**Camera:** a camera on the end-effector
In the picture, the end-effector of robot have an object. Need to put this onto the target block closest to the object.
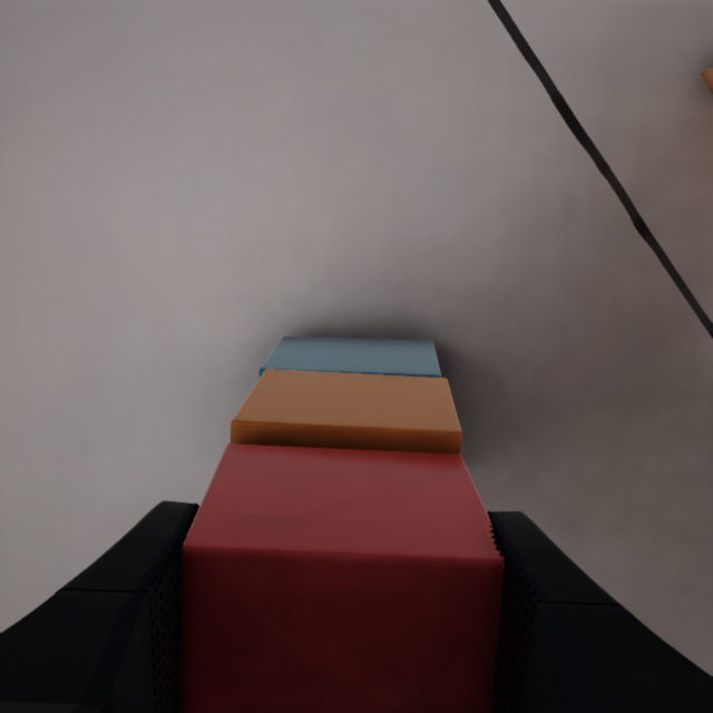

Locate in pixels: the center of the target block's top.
(340, 534)
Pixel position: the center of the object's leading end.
(338, 558)
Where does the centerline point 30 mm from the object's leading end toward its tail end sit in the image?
(338, 657)
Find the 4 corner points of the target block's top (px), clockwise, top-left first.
(227, 418), (464, 431), (448, 645), (226, 631)
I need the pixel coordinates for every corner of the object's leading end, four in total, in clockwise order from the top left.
(226, 442), (462, 453), (443, 666), (220, 657)
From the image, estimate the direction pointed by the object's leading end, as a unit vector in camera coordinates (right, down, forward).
[-0.02, -0.21, 0.98]
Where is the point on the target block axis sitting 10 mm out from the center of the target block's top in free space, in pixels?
(336, 560)
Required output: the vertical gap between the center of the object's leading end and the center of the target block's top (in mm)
3 mm
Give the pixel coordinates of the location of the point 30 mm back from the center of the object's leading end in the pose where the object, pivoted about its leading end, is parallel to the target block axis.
(324, 657)
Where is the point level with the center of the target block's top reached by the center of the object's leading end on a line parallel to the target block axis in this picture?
(339, 551)
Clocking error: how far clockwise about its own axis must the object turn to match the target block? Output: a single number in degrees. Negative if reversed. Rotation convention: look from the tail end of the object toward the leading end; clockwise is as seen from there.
-1
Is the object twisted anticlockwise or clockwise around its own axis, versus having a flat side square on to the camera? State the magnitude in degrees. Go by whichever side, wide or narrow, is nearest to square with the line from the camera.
clockwise, 3 degrees
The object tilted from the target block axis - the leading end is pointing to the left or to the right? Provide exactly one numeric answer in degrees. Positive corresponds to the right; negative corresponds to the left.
-4
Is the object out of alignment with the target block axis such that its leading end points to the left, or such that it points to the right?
left
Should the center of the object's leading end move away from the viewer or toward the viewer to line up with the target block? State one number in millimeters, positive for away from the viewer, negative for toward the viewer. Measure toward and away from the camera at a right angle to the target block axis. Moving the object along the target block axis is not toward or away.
-3
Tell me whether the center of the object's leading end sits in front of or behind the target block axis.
behind
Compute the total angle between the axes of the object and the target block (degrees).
4 degrees
